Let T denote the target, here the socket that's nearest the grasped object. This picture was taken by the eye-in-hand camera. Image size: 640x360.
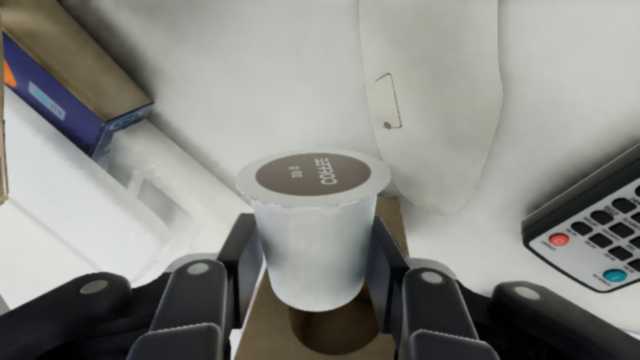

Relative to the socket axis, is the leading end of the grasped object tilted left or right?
left
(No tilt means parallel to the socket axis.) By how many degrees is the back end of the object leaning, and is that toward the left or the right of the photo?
10°, toward the right.
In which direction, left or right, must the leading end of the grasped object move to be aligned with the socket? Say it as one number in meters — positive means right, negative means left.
+0.005
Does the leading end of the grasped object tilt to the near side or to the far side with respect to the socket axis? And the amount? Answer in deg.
near side, 6°
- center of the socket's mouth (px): x=336, y=303
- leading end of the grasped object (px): x=317, y=275
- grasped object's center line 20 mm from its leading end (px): x=315, y=232
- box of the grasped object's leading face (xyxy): [270, 247, 364, 312]
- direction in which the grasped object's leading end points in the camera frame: [0.03, 0.92, 0.39]
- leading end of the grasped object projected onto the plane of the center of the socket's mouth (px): x=325, y=305
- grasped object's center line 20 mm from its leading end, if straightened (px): x=307, y=237
